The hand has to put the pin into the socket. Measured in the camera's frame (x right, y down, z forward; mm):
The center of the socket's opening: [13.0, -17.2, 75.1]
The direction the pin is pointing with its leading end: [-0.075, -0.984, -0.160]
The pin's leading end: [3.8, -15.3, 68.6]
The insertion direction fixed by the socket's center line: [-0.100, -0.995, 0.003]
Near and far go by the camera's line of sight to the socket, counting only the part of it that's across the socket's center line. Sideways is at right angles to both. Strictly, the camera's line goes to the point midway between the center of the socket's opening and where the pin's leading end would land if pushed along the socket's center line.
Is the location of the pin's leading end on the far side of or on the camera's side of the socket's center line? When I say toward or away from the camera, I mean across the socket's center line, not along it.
Camera's side

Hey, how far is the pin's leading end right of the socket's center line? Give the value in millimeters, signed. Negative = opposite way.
-8.4

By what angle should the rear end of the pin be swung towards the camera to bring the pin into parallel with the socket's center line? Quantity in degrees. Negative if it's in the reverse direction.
9

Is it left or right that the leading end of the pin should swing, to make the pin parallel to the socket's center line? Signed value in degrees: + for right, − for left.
-3
